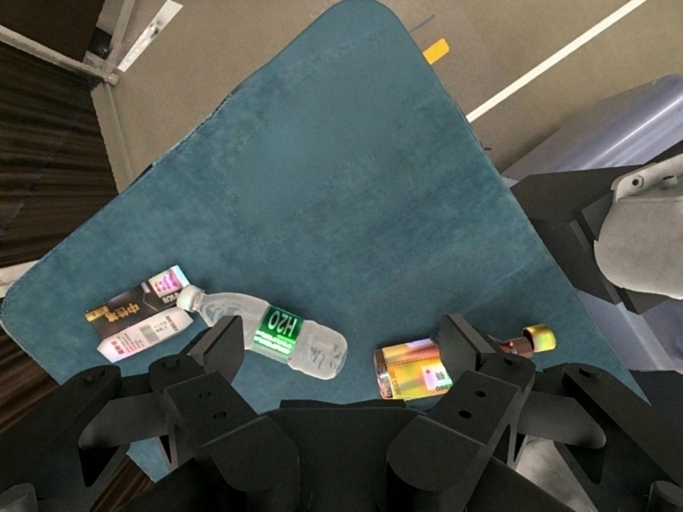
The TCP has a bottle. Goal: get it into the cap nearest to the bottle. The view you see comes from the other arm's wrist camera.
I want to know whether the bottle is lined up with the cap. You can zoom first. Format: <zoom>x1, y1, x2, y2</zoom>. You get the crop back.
<zoom>480, 300, 580, 400</zoom>
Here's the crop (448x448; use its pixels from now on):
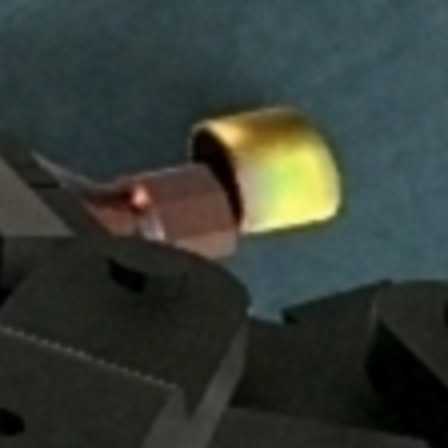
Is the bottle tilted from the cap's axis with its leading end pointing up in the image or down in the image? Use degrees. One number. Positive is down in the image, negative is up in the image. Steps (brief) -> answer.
Leading end at (211, 208)
20 mm back along its center line: (144, 221)
If it were straight, that would be at (143, 221)
The difference has a component of 0.6 px down in the image
At about 3.62 px/mm, that's 0.6 / 3.62 = 0.2 mm
Its rear end leans asin(0.2 / 20) = 1° that way, so its leading end points up in the image
Final answer: -1
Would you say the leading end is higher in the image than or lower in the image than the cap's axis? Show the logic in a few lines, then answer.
Leading end at (211, 208), cap at (216, 178)
Gap along the axis ≈ 3.5 mm
Pushed straight in, it lands at (223, 206)
Its miss has a component of 28.9 px down in the image
Scale that way ≈ 3.62 px/mm
Offset = 28.9 / 3.62 = 8.0 mm
Final answer: Lower
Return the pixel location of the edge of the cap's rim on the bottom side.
(234, 228)
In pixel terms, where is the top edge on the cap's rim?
(198, 129)
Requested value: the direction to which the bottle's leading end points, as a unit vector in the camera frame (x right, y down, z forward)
[0.97, -0.22, -0.06]
